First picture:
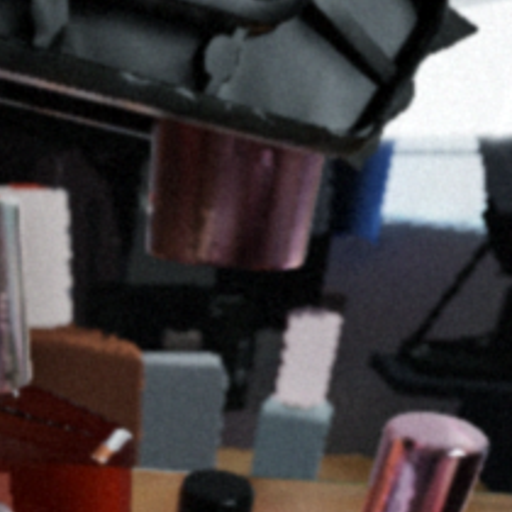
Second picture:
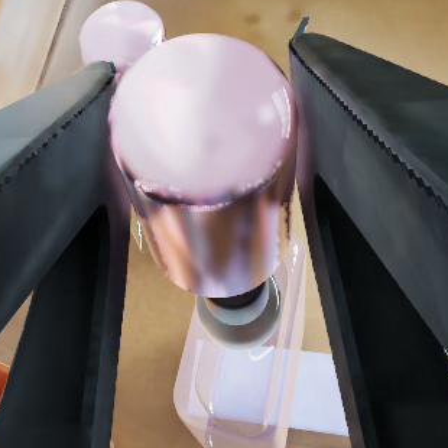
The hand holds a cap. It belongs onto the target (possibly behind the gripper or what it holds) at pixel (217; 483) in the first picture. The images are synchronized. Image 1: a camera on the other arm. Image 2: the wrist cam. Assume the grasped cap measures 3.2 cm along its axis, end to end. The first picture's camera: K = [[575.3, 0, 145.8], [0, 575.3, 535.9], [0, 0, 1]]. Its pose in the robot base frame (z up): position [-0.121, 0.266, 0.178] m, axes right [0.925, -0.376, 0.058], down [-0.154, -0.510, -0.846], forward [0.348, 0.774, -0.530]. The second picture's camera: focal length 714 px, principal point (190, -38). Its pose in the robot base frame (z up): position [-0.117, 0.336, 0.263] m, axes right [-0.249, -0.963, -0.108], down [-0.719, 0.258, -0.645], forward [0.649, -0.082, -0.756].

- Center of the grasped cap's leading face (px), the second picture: (218, 220)
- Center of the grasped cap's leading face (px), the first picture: (224, 256)
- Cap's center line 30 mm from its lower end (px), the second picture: (201, 108)

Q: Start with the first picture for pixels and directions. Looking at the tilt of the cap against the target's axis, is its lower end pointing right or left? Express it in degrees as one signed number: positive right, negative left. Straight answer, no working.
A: 0
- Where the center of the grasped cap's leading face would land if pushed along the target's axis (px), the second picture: (233, 291)
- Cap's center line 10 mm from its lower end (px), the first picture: (236, 157)
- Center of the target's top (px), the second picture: (232, 271)
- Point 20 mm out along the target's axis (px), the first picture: (235, 348)

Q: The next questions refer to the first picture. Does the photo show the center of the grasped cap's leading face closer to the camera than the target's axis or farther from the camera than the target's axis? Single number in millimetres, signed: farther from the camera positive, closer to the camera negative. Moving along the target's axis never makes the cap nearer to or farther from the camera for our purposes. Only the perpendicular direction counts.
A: -0.9

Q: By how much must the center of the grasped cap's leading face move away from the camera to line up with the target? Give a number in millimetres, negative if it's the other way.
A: +0.9
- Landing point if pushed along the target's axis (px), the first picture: (197, 484)

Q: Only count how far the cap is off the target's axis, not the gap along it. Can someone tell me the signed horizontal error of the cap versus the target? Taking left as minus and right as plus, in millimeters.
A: -2.9 mm
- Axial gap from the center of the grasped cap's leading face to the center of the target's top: 30.9 mm
